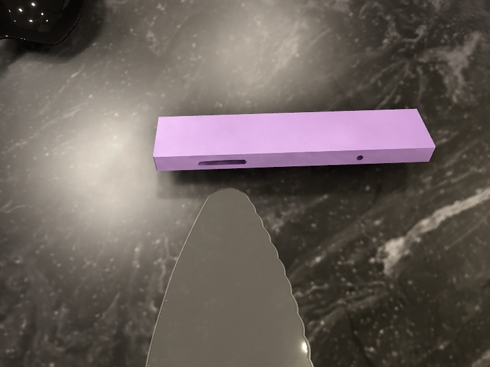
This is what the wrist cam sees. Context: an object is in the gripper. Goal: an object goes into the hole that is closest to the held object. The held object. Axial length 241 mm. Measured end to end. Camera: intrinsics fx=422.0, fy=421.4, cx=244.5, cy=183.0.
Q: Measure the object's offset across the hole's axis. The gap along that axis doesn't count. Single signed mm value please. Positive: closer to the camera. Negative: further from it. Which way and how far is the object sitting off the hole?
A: -8
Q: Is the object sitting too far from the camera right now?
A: Yes
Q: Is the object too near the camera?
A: No
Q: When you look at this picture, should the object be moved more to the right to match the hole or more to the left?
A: left
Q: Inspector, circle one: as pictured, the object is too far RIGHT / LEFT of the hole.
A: Right
